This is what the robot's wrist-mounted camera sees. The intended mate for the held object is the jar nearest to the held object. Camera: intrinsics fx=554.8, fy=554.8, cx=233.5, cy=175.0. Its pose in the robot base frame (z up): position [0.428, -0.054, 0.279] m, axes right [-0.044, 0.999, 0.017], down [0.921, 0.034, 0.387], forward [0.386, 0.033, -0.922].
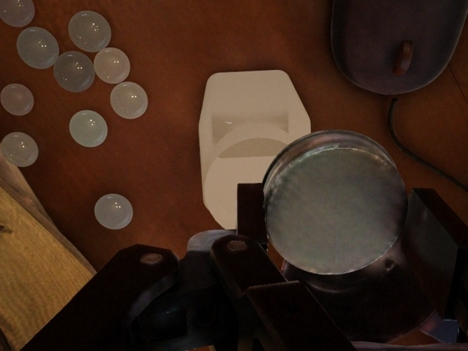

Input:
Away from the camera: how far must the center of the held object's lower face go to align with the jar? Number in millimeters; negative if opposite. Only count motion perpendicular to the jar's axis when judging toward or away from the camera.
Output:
0.1
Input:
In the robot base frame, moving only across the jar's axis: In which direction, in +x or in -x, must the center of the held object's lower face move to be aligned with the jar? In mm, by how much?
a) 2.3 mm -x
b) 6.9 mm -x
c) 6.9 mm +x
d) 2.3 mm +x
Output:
c
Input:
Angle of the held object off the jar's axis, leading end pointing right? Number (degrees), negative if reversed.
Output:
0
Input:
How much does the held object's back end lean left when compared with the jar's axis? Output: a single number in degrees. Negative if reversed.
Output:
0
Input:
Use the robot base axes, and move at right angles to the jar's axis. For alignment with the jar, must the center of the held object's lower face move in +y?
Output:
No
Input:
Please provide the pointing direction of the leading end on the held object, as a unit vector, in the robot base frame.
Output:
[-0.01, 0.00, -1.00]
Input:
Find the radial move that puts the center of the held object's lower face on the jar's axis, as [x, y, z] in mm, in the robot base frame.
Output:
[6.9, -20.3, 0.0]
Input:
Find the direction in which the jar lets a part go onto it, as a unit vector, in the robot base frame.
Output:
[0.00, 0.00, -1.00]
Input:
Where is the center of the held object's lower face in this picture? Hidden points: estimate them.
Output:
(329, 196)
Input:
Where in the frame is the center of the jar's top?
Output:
(259, 190)
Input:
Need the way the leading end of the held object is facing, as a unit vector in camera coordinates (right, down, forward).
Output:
[-0.02, -0.40, 0.92]
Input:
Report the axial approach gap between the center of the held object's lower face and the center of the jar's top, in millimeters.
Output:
18.6 mm
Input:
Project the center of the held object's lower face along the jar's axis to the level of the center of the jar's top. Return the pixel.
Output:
(319, 173)
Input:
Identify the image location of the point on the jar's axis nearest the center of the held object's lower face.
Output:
(262, 214)
